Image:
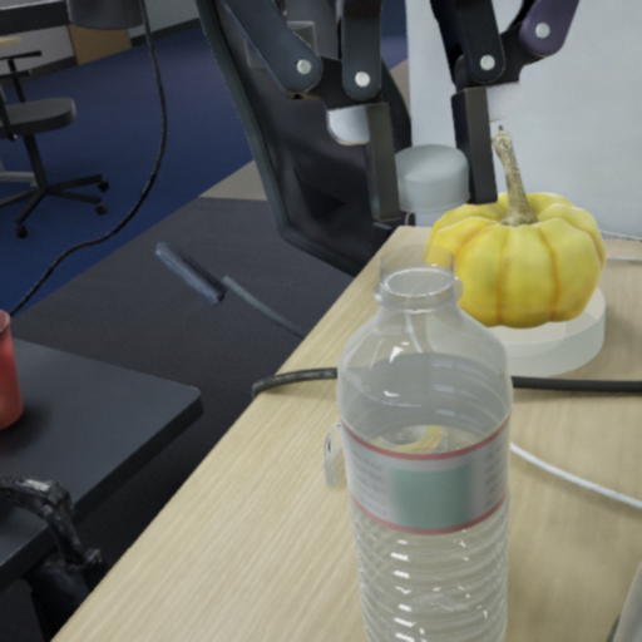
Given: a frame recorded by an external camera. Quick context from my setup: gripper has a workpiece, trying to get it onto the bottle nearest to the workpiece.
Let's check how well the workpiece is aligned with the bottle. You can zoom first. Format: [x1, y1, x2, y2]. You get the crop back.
[280, 110, 510, 340]
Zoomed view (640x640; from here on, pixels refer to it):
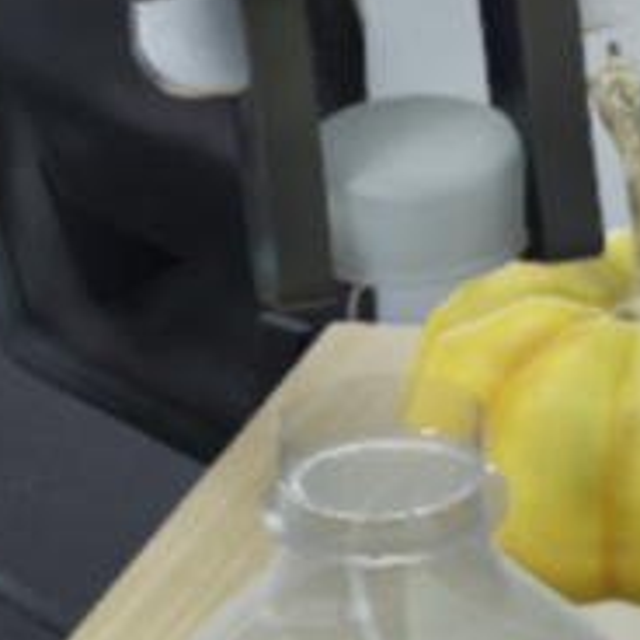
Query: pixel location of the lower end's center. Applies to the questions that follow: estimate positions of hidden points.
(413, 230)
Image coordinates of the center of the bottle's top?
(381, 470)
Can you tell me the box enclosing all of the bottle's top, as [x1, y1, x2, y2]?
[278, 425, 486, 519]
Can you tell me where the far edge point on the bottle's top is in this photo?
(380, 425)
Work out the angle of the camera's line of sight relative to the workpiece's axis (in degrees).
61
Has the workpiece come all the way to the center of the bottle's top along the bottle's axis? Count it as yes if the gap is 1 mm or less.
no
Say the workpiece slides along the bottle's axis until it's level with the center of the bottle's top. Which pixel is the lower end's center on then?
(420, 400)
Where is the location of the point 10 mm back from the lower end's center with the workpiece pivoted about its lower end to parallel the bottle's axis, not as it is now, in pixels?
(411, 152)
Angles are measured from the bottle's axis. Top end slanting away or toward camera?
toward
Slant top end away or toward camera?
away
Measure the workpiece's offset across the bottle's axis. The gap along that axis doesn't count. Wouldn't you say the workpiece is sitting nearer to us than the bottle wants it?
No
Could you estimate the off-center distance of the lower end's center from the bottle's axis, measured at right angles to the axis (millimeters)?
20.2
